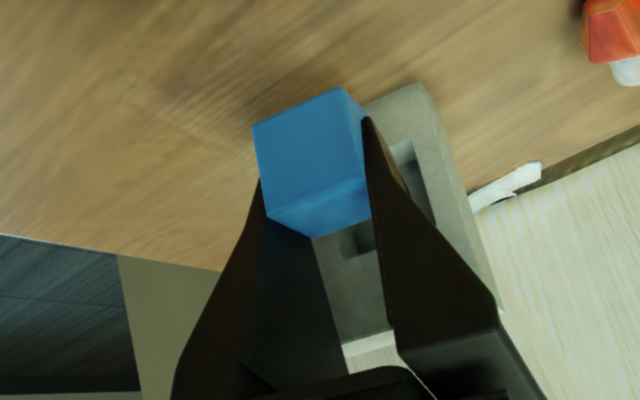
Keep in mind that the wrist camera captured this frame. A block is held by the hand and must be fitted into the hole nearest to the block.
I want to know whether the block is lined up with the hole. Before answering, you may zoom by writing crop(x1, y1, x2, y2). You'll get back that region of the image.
crop(270, 80, 500, 310)
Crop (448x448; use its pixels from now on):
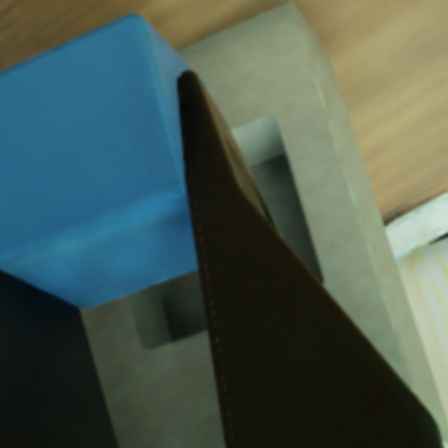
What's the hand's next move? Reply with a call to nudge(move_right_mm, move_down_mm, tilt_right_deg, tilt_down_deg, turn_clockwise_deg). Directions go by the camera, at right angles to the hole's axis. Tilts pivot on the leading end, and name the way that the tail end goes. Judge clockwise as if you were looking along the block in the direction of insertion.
nudge(-0.5, -3.5, -1, -1, 0)
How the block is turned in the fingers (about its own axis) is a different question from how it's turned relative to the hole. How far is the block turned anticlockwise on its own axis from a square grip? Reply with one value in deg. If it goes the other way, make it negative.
1
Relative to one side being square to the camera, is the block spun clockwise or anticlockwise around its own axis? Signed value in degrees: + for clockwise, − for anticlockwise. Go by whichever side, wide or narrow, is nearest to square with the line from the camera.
35
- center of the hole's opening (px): [208, 231]
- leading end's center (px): [146, 197]
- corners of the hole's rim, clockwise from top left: [104, 181], [274, 112], [326, 288], [142, 352]
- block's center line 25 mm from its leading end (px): [77, 143]
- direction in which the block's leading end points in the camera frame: [0.44, 0.28, 0.85]
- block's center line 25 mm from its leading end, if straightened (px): [75, 140]
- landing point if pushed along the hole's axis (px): [211, 249]
